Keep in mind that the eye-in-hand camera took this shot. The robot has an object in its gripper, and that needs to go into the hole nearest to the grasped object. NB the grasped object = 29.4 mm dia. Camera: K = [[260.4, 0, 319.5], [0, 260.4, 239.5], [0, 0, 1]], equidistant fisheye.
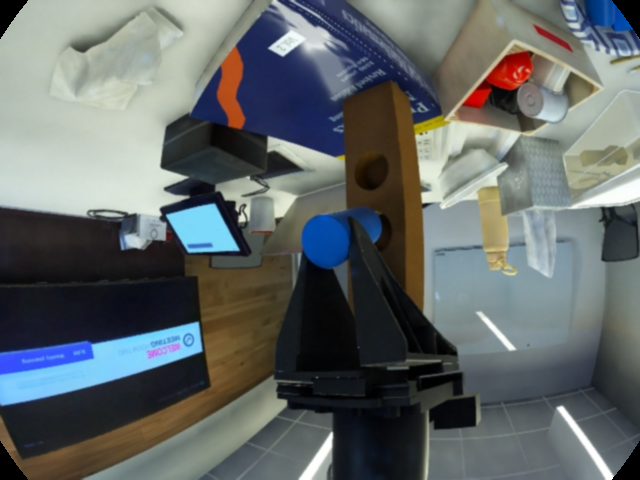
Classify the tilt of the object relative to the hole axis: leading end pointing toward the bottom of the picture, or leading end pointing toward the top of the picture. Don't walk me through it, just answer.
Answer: up
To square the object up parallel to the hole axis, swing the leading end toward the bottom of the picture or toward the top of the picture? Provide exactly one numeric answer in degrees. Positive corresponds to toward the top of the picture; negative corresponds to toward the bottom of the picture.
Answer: -11
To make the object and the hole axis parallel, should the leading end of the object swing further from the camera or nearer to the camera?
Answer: nearer
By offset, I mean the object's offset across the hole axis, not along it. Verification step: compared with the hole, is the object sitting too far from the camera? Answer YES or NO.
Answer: NO
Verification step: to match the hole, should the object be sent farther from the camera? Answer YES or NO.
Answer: YES
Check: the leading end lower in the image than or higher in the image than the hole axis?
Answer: higher
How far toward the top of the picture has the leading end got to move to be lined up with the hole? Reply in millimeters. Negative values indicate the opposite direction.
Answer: -4
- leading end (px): (362, 226)
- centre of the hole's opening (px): (373, 232)
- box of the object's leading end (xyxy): [344, 206, 381, 245]
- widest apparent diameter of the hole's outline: 42 px
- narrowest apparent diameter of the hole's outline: 35 px
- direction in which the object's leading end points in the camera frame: [0.49, -0.19, 0.85]
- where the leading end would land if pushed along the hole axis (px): (377, 228)
